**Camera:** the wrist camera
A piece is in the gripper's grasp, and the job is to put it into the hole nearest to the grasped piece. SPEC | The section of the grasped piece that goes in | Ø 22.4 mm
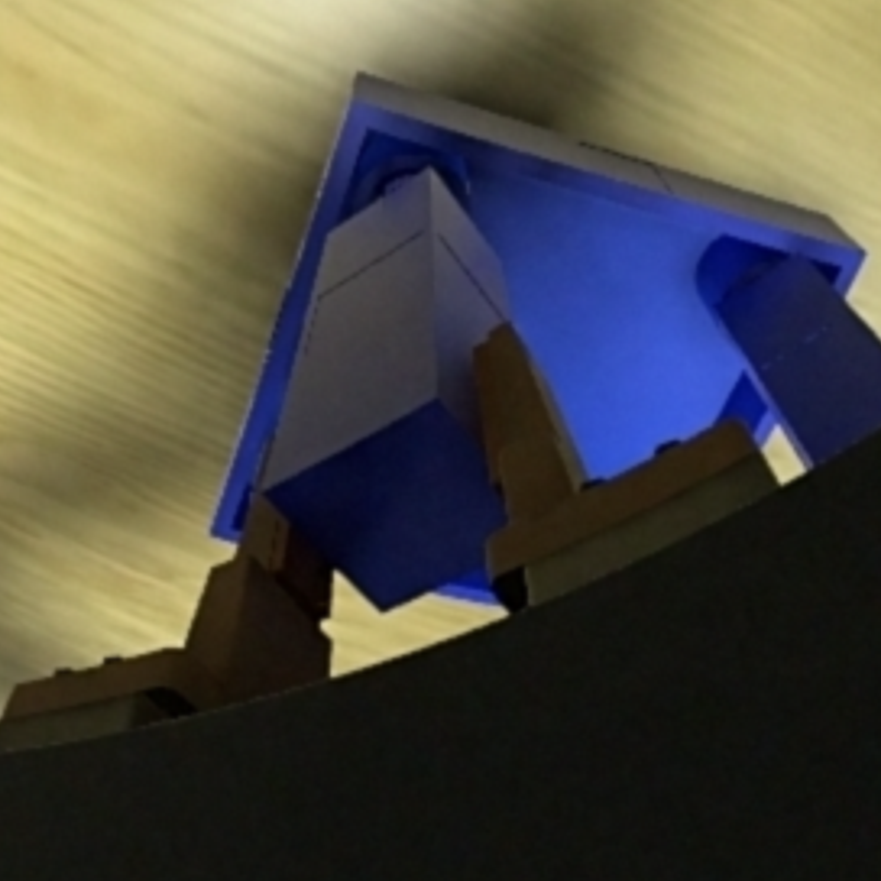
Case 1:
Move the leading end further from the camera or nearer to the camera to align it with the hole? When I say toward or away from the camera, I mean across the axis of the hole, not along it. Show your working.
Leading end at [414, 210], hole at [412, 210]
Gap along the axis ≈ 4.7 mm
Pushed straight in, it lands at [414, 204]
Its miss has a component of 6.3 px nearer to the camera
Scale that way ≈ 3.45 px/mm
Offset = 6.3 / 3.45 = 1.8 mm
Answer: further

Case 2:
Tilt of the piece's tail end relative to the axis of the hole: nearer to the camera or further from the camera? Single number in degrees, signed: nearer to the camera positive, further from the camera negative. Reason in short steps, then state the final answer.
Leading end at [414, 210]
50 mm back along its center line: [412, 294]
If it were straight, that would be at [415, 301]
The difference has a component of 7.7 px nearer to the camera
At about 4.14 px/mm, that's 7.7 / 4.14 = 1.9 mm
Its tail end leans asin(1.9 / 50) = 2° that way, so its leading end points further from the camera
Answer: 2

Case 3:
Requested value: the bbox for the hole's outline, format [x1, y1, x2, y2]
[366, 167, 457, 251]

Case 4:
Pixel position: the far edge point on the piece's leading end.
[414, 246]

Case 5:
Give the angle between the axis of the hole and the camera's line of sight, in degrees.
23°

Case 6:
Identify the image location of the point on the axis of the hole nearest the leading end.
[412, 217]
